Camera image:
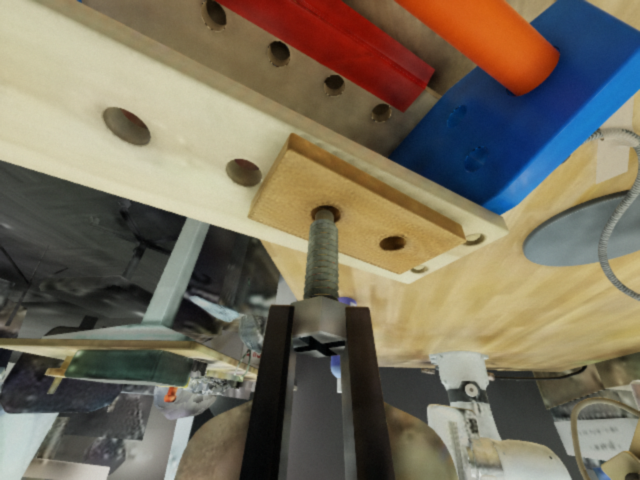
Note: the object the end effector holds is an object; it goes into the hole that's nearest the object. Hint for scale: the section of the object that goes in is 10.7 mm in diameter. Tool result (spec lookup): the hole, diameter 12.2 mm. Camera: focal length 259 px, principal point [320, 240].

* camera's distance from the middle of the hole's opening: 10.7 cm
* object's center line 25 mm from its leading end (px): [322, 267]
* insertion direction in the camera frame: [0.05, -0.83, 0.56]
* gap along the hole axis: 2 mm
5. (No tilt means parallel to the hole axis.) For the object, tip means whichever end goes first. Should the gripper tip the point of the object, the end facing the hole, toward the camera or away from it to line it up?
Toward the camera
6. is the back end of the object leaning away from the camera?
no
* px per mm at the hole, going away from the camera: 1.6
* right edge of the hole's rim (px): [340, 216]
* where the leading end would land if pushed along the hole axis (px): [324, 212]
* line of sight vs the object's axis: 44°
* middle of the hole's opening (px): [325, 215]
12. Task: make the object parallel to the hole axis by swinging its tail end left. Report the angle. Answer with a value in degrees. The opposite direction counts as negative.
0
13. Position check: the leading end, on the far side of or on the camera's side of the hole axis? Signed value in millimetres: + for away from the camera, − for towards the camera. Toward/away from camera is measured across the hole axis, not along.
-2
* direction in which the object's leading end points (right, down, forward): [0.04, -0.75, 0.66]
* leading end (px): [324, 215]
